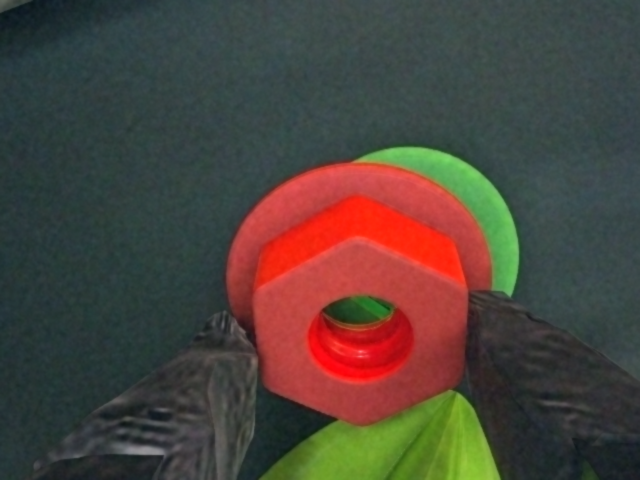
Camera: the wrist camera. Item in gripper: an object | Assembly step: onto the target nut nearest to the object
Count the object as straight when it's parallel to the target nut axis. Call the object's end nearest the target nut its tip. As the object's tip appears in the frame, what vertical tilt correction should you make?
Tip tilted down
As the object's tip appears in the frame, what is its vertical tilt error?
Tip tilted up
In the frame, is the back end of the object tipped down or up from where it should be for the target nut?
down
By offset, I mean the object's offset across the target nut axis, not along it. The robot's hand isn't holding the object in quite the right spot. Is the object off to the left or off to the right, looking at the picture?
It's off to the left.
